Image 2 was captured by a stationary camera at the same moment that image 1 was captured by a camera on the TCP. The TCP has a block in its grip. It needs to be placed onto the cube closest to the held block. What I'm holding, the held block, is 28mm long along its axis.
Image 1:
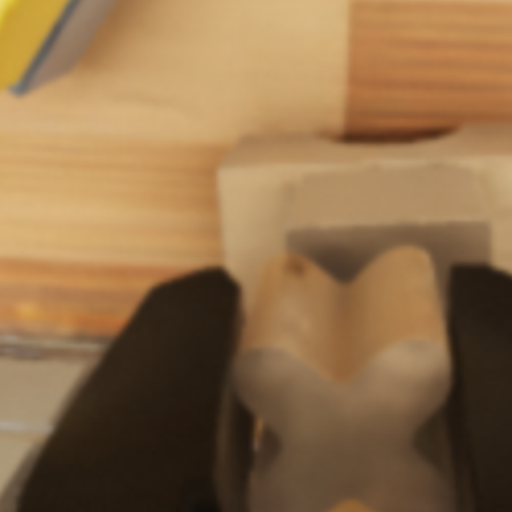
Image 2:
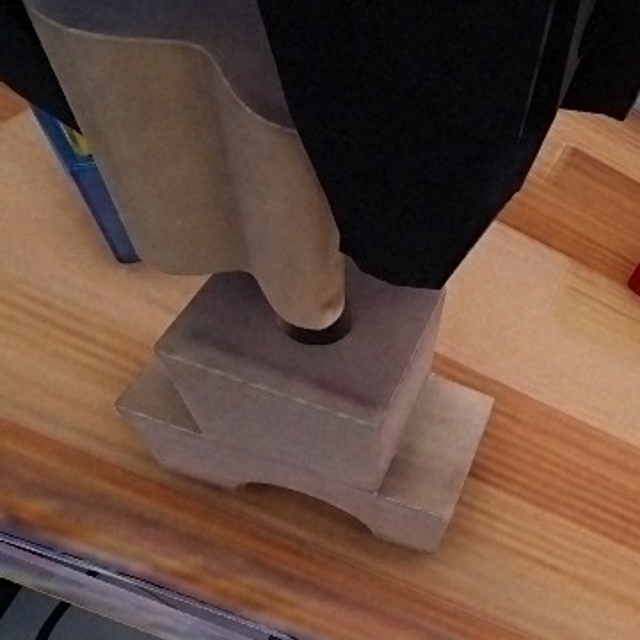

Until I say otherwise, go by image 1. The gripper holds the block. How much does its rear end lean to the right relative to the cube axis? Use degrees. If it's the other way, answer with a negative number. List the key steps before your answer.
Leading end at (349, 330)
20 mm back along its center line: (347, 405)
If it were straight, that would be at (343, 405)
The difference has a component of 4.2 px to the right
At about 8.48 px/mm, that's 4.2 / 8.48 = 0.5 mm
Its rear end leans asin(0.5 / 20) = 1° that way, so its leading end points to the left
=> 1
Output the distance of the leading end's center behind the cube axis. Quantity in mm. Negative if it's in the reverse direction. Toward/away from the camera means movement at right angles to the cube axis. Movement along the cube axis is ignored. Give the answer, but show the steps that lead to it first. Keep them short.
Image 1: leading end at (349, 330), cube at (390, 314)
Image 2: leading end at (276, 236), cube at (317, 310)
Let g be the gap along the axis, d the offset away from image 1's camera, and s the offset to the right in image 1
s ≈ -5.9 mm
In image 1 it looks 2.3 mm out along the axis: 0.42 g + 0.91 d + 0.05 s = 2.3
In image 2 it looks 9.7 mm out along the axis: 0.62 g - 0.66 d - 0.43 s = 9.7
Solving: g = 9.8 mm, d = -1.7 mm
=> -1.7
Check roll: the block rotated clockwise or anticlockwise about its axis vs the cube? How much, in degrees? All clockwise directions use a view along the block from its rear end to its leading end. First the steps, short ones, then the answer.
Across its leading end, its midline runs from (264, 334) to (435, 327)
Matched to the cube, that would run from (264, 333) to (435, 327)
So it's rolled about 0°
=> 0°
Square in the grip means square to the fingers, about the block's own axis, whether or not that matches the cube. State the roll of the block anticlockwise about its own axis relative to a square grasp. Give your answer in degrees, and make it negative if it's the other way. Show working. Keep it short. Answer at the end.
Across its leading end, its midline runs from (264, 334) to (435, 327)
Square in the fingers, that would run from (264, 332) to (435, 329)
So it's rolled about 2° anticlockwise
=> 2
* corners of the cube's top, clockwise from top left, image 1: (282, 225), (492, 217), (496, 401), (297, 403)
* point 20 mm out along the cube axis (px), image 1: (392, 380)
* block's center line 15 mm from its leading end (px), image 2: (262, 135)
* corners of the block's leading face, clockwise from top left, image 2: (231, 143), (399, 217), (327, 339), (119, 260)
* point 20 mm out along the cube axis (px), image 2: (306, 202)
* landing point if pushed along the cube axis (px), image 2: (285, 285)
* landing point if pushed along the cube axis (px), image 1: (351, 302)
